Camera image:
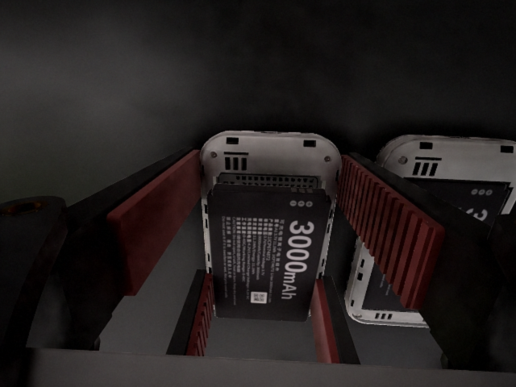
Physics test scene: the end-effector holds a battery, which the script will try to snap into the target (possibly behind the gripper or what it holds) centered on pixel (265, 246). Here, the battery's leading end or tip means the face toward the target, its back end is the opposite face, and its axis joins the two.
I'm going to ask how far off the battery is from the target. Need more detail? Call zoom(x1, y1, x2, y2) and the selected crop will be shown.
zoom(80, 80, 370, 370)
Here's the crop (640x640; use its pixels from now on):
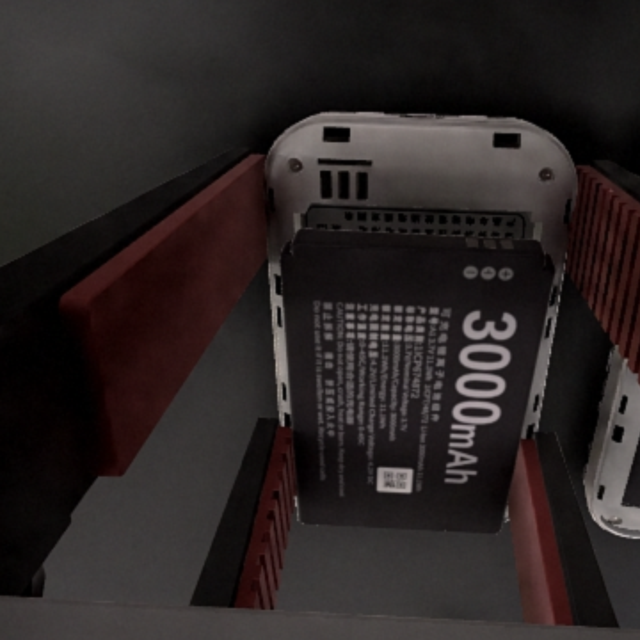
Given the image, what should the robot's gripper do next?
Swing the battery's back end 5° toward the viewer, pivoting on its leading end. Then guide it straight in.
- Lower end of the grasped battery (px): (407, 389)
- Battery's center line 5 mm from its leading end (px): (407, 406)
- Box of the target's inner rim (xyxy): [291, 199, 546, 501]
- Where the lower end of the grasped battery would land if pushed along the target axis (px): (408, 368)
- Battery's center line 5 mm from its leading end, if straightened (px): (407, 405)
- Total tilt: 5°
